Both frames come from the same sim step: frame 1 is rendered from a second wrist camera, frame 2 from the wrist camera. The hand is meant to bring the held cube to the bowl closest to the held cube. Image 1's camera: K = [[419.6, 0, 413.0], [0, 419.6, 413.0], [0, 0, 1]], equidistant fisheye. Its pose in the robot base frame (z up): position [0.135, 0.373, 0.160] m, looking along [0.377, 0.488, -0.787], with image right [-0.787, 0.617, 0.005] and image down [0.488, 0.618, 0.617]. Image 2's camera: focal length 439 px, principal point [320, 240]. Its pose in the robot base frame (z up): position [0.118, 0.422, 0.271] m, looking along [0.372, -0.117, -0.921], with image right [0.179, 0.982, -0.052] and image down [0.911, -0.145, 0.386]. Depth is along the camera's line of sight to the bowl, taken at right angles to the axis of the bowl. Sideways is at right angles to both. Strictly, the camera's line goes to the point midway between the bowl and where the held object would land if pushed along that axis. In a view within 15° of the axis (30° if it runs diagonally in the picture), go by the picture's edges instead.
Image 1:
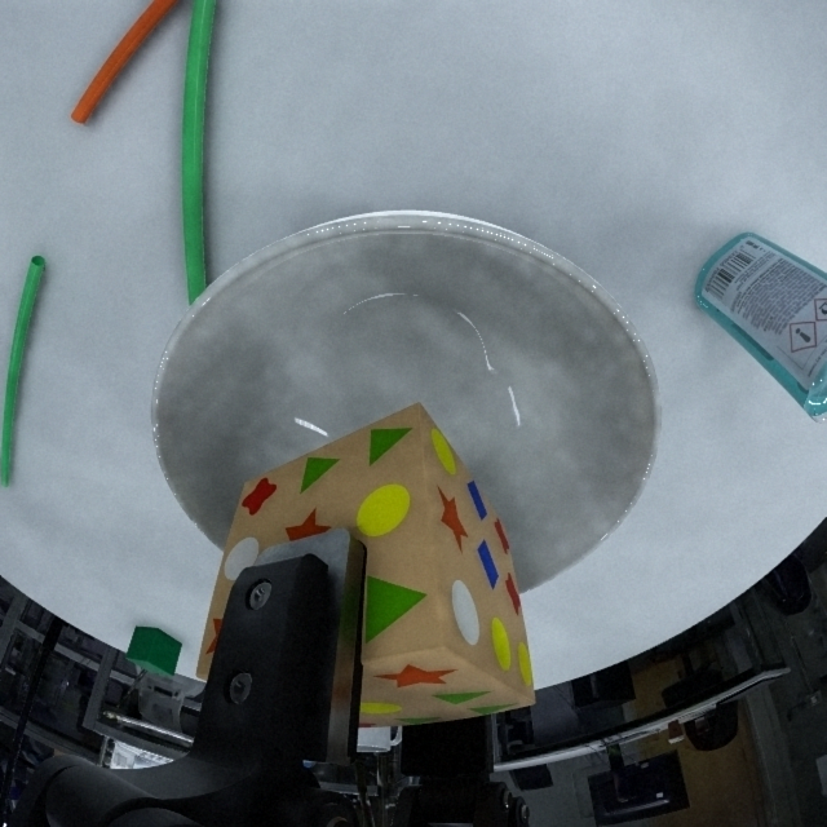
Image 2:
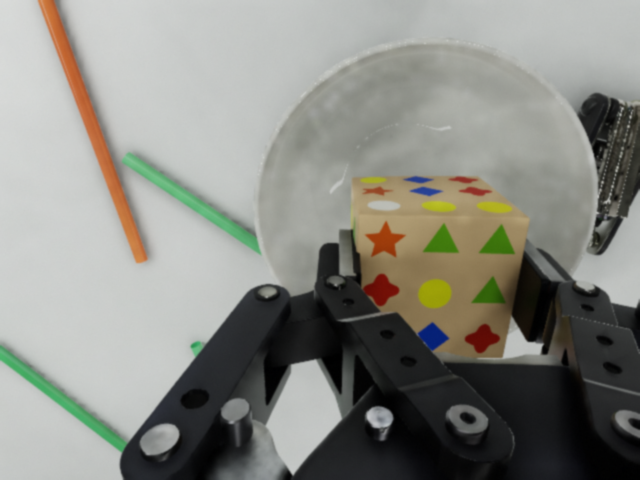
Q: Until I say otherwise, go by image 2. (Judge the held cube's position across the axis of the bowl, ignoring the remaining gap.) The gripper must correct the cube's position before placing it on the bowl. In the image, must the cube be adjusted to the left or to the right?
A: To the right
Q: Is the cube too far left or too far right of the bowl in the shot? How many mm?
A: Left, 6 mm
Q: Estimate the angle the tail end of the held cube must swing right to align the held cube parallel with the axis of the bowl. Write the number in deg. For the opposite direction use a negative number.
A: -0.9
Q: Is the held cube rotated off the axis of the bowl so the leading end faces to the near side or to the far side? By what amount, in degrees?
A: 0.9° to the far side
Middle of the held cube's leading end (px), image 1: [381, 506]
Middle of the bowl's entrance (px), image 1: [404, 498]
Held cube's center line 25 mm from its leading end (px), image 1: [378, 585]
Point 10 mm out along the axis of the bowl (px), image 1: [403, 526]
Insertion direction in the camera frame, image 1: [0.00, -0.62, 0.79]
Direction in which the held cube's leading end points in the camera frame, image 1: [-0.03, -0.61, 0.79]
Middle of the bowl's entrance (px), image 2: [420, 221]
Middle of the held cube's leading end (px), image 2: [410, 234]
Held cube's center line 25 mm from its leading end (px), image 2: [419, 256]
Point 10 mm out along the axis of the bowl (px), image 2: [424, 229]
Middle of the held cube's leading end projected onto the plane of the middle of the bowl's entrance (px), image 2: [409, 230]
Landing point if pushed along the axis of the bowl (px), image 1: [382, 494]
